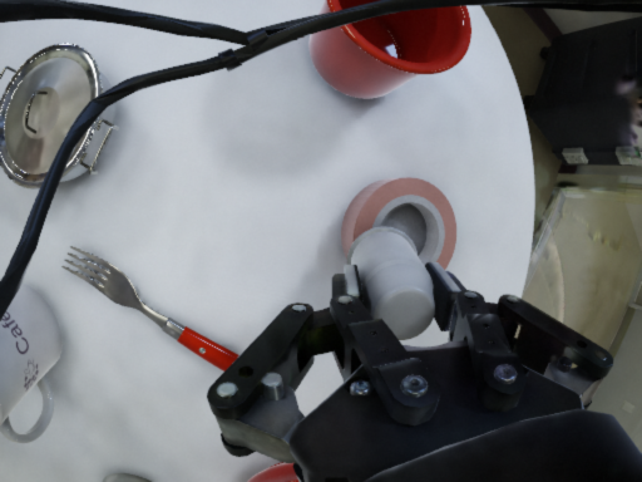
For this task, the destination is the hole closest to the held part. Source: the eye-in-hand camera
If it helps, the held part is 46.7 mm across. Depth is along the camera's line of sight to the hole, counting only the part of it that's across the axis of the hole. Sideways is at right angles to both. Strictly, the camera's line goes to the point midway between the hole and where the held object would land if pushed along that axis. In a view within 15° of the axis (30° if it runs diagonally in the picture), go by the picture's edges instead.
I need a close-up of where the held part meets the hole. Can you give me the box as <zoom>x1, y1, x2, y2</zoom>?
<zoom>260, 100, 550, 390</zoom>
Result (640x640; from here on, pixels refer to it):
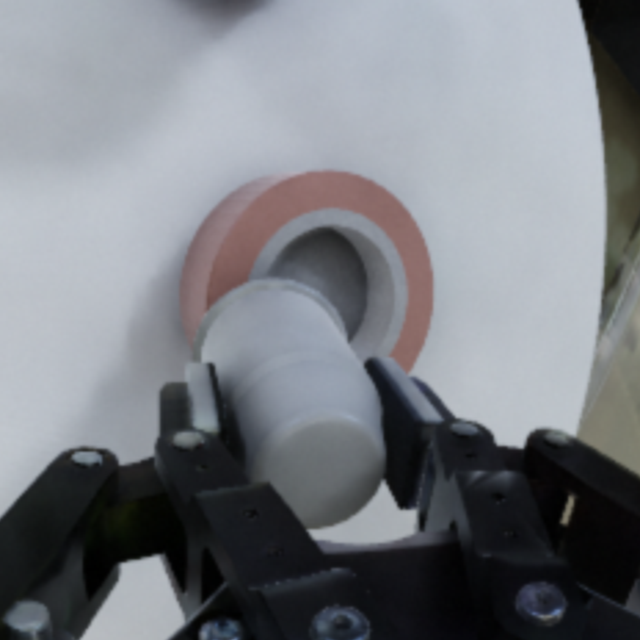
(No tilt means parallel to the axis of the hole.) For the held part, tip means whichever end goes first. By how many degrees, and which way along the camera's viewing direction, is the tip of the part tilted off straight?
11° away from the camera
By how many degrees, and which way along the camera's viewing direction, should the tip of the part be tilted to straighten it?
11° toward the camera
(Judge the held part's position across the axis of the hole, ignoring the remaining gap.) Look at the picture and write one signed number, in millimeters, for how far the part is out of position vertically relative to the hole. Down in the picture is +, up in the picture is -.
+21.1 mm
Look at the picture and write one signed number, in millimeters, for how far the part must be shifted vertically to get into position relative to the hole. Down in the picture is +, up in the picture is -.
-21.1 mm
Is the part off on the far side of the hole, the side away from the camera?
No
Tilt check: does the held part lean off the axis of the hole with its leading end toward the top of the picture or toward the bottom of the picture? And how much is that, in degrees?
Up, 12 degrees
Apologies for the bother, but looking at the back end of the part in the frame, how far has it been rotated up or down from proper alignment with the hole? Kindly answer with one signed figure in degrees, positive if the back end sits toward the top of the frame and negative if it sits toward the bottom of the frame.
-12°
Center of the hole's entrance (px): (330, 304)
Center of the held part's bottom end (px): (269, 353)
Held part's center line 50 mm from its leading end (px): (302, 429)
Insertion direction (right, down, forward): [-0.22, -0.16, 0.96]
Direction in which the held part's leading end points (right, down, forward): [0.03, -0.29, 0.96]
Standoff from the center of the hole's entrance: 8.8 mm
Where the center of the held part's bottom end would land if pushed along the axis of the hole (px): (258, 347)
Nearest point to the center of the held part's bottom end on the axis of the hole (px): (344, 308)
